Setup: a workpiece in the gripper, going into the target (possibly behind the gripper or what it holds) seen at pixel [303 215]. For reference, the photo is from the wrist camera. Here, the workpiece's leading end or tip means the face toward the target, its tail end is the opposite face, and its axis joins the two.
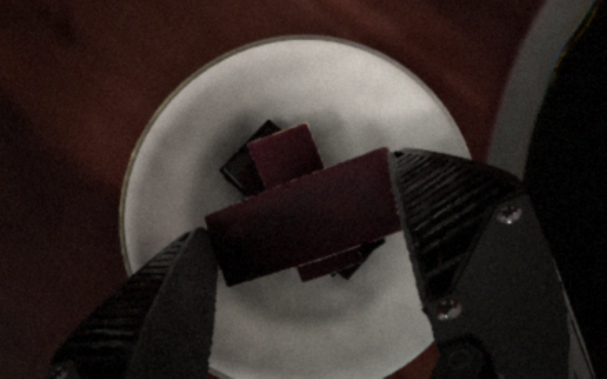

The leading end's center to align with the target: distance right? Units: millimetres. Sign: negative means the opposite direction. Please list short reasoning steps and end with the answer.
Leading end at (307, 219), target at (303, 215)
Gap along the axis ≈ 10.5 mm
Pushed straight in, it lands at (306, 216)
Its miss has a component of 2.7 px right
Scale that way ≈ 3.28 px/mm
Offset = 2.7 / 3.28 = 0.8 mm
Answer: -0.8
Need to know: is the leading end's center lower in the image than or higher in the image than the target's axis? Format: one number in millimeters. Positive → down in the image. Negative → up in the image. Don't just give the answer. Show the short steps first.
Leading end at (307, 219), target at (303, 215)
Gap along the axis ≈ 10.5 mm
Pushed straight in, it lands at (306, 216)
Its miss has a component of 1.3 px down in the image
Scale that way ≈ 3.28 px/mm
Offset = 1.3 / 3.28 = 0.4 mm
Answer: 0.4
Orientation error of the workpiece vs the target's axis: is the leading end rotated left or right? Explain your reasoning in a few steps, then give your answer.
Leading end at (307, 219)
10 mm back along its center line: (298, 224)
If it were straight, that would be at (308, 221)
The difference has a component of 9.2 px left
At about 3.64 px/mm, that's 9.2 / 3.64 = 2.5 mm
Its tail end leans asin(2.5 / 10) = 14° that way, so its leading end points right
Answer: right
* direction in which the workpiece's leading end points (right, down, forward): [0.19, -0.06, 0.98]
